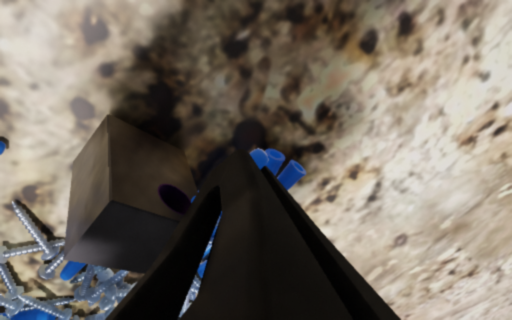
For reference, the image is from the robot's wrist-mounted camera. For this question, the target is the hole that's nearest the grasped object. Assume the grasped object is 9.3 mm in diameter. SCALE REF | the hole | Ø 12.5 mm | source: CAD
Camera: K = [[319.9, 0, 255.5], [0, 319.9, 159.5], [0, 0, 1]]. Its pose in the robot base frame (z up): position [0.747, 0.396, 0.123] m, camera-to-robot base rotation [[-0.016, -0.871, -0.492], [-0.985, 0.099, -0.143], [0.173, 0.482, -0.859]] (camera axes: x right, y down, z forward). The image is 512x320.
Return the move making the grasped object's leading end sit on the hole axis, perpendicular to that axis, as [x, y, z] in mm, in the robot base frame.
[5.5, 5.9, -2.3]
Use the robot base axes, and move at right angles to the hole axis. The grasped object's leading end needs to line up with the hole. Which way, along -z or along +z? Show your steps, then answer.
Move right ≈ -8.3 mm, along [-0.62, -0.67, 0.40]
Move farther from the camera ≈ -1.1 mm, along [-0.27, -0.29, -0.92]
z: -8.3 × 0.4 + -1.1 × -0.92 = -2.3 mm
Final answer: -z
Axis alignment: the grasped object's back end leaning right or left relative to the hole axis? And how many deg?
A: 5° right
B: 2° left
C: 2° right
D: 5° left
A
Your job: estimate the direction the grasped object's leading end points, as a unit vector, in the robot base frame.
[-0.69, 0.72, -0.08]
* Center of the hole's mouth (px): (176, 198)
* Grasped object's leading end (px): (202, 208)
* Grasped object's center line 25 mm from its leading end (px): (257, 159)
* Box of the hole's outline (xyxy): [159, 184, 192, 213]
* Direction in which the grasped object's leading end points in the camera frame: [-0.71, 0.63, 0.30]
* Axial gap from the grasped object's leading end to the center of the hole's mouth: 3.0 mm
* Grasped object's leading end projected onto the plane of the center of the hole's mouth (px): (196, 214)
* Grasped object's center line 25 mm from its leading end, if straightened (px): (252, 153)
